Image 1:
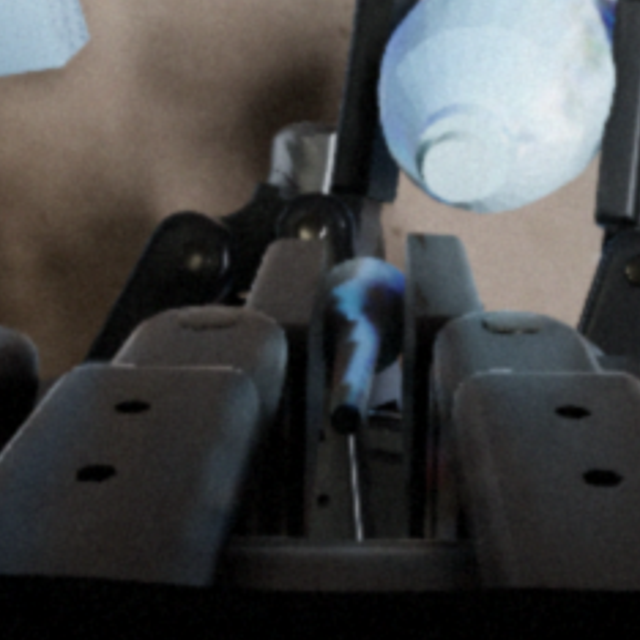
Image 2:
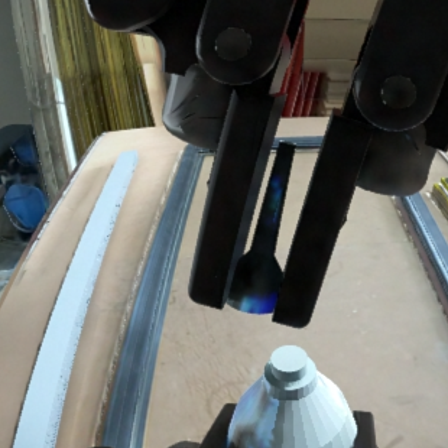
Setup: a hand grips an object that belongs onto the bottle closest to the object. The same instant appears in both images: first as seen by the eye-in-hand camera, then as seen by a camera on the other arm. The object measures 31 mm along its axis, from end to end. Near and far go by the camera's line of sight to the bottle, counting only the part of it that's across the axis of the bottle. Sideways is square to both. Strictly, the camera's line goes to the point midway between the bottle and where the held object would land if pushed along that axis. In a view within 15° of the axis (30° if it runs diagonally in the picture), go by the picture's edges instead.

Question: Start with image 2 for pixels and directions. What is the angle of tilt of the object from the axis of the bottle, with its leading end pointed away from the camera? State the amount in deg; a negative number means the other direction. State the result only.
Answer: -10.9
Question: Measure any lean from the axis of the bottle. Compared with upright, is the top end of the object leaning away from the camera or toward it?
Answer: away
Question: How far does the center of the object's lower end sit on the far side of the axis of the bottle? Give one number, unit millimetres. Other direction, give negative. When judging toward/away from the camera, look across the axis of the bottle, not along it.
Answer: -7
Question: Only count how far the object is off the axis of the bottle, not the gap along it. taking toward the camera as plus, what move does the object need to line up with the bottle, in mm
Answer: -7 mm
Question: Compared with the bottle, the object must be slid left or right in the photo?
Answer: Right
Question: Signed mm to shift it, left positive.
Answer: -7 mm
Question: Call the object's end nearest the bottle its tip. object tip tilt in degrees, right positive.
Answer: -13.9
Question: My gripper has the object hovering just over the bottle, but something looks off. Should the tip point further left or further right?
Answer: Further right.
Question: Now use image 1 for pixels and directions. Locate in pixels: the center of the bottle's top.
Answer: [455, 171]
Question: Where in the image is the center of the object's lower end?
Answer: [363, 312]
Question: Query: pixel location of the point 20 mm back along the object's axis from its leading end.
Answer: [352, 370]
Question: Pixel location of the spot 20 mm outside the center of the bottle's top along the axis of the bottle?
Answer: [421, 237]
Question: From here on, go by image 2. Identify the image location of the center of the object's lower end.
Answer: [252, 297]
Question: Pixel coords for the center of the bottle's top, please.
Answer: [289, 358]
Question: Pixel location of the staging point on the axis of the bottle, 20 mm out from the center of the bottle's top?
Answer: [286, 293]
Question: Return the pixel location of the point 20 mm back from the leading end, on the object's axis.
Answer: [273, 201]
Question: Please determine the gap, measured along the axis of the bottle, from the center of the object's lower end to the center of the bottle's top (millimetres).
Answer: 25 mm
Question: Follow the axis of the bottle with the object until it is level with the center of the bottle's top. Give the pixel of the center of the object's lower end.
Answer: [260, 381]
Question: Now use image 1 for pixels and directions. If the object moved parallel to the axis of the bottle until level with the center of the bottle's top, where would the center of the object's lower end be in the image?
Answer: [412, 221]
